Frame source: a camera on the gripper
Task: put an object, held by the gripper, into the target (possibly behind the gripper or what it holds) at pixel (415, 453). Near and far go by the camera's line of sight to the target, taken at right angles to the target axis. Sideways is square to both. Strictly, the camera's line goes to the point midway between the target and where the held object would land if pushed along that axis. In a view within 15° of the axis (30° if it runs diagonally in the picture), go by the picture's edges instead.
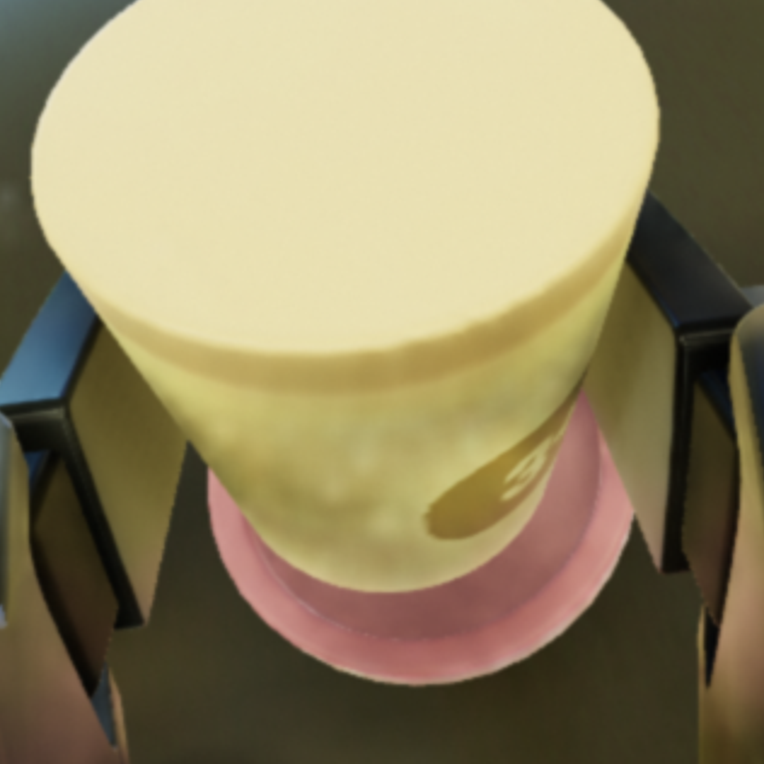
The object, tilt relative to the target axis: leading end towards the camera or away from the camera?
towards
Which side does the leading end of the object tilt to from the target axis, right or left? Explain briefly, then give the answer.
Leading end at [390, 440]
50 mm back along its center line: [338, 109]
If it were straight, that would be at [250, 172]
The difference has a component of 107.7 px right
At about 13.83 px/mm, that's 107.7 / 13.83 = 7.8 mm
Its upper end leans asin(7.8 / 50) = 9° that way, so its leading end points left
Answer: left
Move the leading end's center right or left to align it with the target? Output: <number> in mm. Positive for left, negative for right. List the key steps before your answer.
Leading end at [390, 440], target at [415, 453]
Gap along the axis ≈ 5.8 mm
Pushed straight in, it lands at [399, 459]
Its miss has a component of 16.4 px left
Scale that way ≈ 8.26 px/mm
Offset = 16.4 / 8.26 = 2.0 mm
Answer: -2.0
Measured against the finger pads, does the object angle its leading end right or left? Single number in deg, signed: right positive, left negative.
0
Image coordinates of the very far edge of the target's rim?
[344, 310]
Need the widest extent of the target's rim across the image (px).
373 px
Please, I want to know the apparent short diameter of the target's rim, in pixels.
340 px
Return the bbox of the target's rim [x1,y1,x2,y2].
[239, 290, 604, 641]
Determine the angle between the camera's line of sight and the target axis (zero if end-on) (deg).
24°
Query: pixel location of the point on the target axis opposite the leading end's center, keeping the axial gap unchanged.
[406, 434]
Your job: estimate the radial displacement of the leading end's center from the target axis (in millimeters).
2.0 mm
